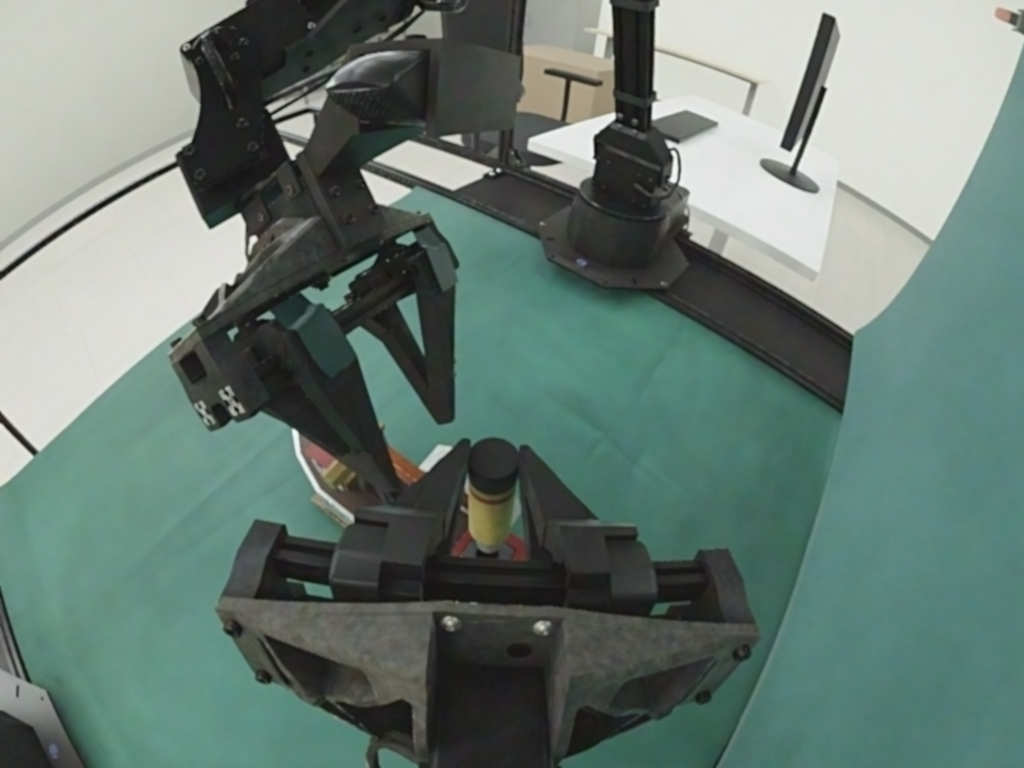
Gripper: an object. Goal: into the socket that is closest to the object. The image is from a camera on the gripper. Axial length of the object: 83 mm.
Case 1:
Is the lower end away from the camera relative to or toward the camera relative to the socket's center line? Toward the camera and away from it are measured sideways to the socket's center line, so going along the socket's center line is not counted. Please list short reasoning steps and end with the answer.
Lower end at (489, 544), socket at (487, 555)
Gap along the axis ≈ 27.0 mm
Pushed straight in, it lands at (487, 558)
Its miss has a component of 3.2 px toward the camera
Scale that way ≈ 1.5 px/mm
Offset = 3.2 / 1.5 = 2.1 mm
So: toward

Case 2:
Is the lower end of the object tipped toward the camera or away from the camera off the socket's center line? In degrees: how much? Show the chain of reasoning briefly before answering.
Lower end at (489, 544)
50 mm back along its center line: (491, 498)
If it were straight, that would be at (492, 508)
The difference has a component of 10.2 px away from the camera
At about 1.89 px/mm, that's 10.2 / 1.89 = 5.4 mm
Its tail end leans asin(5.4 / 50) = 6° that way, so its lower end points toward the camera
So: toward, 6°

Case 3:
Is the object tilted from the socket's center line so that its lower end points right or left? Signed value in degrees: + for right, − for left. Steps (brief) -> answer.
Lower end at (489, 544)
50 mm back along its center line: (491, 498)
If it were straight, that would be at (492, 508)
The difference has a component of 2.4 px left
At about 2.12 px/mm, that's 2.4 / 2.12 = 1.1 mm
Its tail end leans asin(1.1 / 50) = 1° that way, so its lower end points right
So: 1

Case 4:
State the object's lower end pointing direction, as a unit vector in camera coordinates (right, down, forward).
[-0.06, 0.72, 0.69]
